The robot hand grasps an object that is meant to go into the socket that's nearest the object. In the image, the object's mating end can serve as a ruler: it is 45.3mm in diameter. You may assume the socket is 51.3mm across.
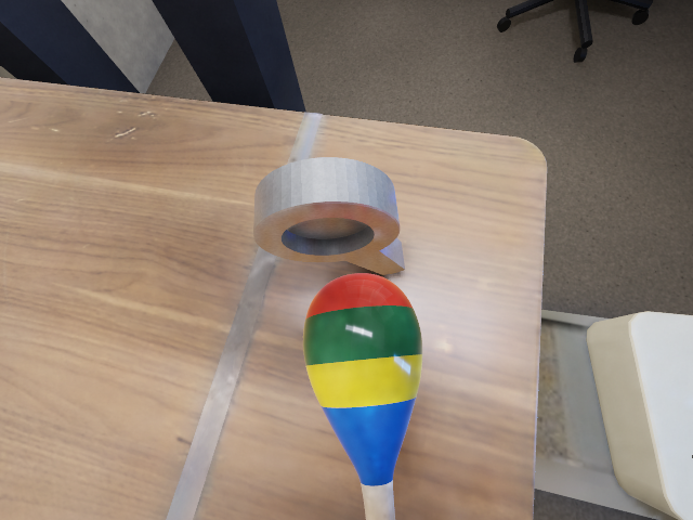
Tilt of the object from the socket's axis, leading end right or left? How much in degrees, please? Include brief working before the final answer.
Leading end at [355, 276]
50 mm back along its center line: [366, 380]
If it were straight, that would be at [364, 380]
The difference has a component of 2.1 px right
At about 2.16 px/mm, that's 2.1 / 2.16 = 1.0 mm
Its rear end leans asin(1.0 / 50) = 1° that way, so its leading end points left
=> left, 1°
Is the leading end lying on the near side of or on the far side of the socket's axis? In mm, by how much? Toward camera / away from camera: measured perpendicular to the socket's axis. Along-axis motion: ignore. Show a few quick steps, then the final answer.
Leading end at [355, 276], socket at [328, 239]
Gap along the axis ≈ 24.3 mm
Pushed straight in, it lands at [351, 233]
Its miss has a component of 3.9 px to the near side
Scale that way ≈ 0.74 px/mm
Offset = 3.9 / 0.74 = 5.3 mm
=> near side, 5.3 mm
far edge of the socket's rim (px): [330, 255]
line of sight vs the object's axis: 75°
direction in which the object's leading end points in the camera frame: [-0.09, -0.94, 0.32]
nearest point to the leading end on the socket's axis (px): [330, 281]
